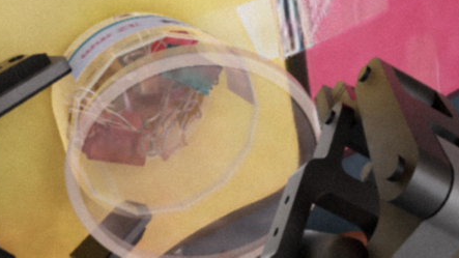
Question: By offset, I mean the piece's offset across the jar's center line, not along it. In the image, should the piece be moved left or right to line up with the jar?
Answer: Right
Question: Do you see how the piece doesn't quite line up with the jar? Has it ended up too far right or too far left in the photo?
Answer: It's ended up too far left.
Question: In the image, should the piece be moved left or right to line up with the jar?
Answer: Right
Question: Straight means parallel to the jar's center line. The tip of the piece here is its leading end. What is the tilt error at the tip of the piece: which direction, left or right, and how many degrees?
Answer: Right, 21°
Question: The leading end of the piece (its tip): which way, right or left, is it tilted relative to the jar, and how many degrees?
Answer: Right, 21°
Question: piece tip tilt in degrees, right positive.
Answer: 21
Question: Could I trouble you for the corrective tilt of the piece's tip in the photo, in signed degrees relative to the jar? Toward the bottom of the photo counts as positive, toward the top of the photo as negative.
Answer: +4°
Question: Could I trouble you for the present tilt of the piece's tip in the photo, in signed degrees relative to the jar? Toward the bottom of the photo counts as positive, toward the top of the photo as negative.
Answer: -4°
